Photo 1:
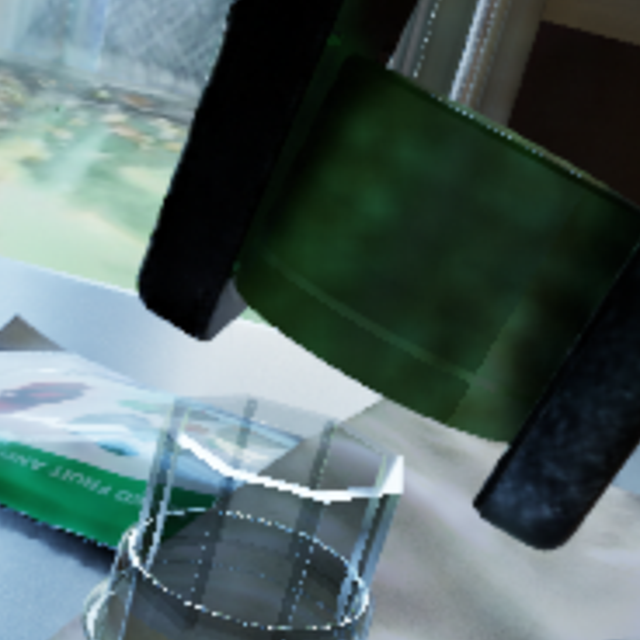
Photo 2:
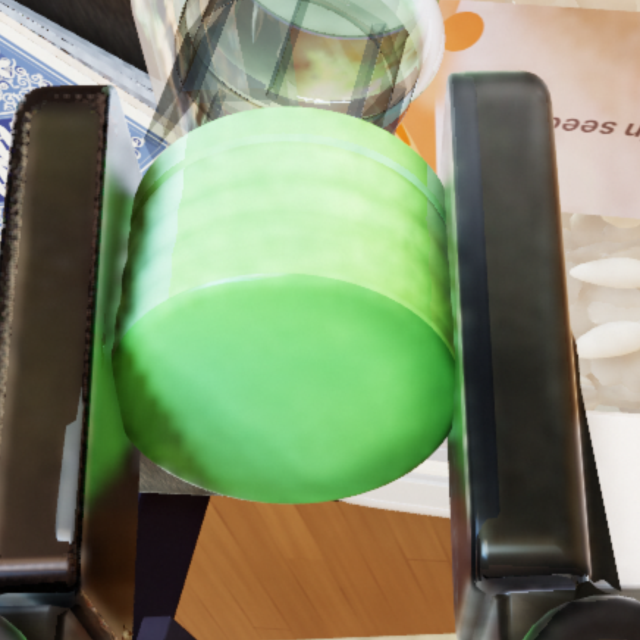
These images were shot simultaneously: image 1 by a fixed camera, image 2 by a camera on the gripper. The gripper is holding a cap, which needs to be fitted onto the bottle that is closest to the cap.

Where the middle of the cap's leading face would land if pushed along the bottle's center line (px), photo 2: [315, 155]
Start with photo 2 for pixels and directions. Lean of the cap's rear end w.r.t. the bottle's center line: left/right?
Right
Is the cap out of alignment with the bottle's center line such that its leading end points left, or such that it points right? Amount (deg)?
Left, 9°
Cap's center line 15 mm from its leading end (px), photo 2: [286, 373]
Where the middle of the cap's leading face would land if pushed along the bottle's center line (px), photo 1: [350, 454]
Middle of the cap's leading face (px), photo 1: [380, 357]
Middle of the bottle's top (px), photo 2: [261, 169]
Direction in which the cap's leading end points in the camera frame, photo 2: [0.00, -0.67, 0.74]
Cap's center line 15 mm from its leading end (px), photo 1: [484, 171]
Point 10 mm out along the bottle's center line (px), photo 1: [319, 321]
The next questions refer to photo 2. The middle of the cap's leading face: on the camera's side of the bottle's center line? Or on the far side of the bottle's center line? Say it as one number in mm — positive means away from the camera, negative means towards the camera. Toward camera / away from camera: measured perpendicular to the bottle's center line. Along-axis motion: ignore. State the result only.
-3.9
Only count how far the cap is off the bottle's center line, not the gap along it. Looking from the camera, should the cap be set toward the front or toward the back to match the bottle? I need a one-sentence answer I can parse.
It should be set toward the back.
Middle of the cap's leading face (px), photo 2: [293, 229]
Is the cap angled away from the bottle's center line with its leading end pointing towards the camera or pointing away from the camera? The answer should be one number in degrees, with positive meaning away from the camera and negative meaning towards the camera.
10
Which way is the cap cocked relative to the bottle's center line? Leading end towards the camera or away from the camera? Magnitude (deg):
Away, 10°
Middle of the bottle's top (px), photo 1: [285, 443]
